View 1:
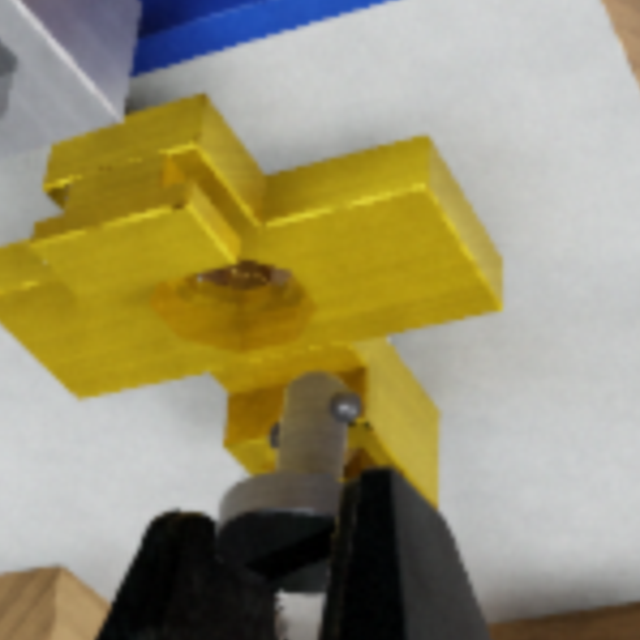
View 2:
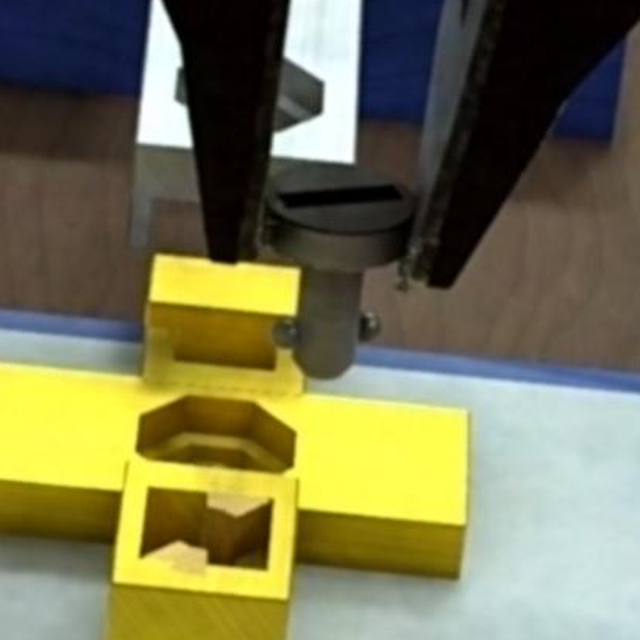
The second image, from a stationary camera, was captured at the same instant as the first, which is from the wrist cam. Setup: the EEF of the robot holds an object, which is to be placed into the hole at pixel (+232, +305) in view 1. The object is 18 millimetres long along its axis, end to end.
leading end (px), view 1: (319, 382)
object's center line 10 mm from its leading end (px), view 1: (308, 474)
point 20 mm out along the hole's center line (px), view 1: (212, 487)
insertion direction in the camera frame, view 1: [0.06, -0.82, 0.57]
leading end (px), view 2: (321, 371)
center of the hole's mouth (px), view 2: (216, 441)
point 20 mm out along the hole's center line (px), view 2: (234, 261)
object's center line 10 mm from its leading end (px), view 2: (331, 276)
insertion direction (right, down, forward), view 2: [-0.10, 0.83, 0.54]
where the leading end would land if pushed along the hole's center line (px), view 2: (311, 459)
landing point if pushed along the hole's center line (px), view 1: (325, 294)
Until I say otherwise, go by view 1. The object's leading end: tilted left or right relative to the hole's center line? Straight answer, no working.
right
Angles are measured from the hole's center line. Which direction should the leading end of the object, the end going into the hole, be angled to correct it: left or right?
left
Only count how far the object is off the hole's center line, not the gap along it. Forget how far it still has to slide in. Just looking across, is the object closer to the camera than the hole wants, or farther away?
closer
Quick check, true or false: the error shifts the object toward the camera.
True
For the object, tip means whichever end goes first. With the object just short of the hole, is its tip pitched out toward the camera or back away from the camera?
Back away from the camera
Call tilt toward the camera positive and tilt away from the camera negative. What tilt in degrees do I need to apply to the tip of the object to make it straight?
+3°
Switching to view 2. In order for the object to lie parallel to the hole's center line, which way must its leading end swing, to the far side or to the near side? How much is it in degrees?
4 deg to the far side
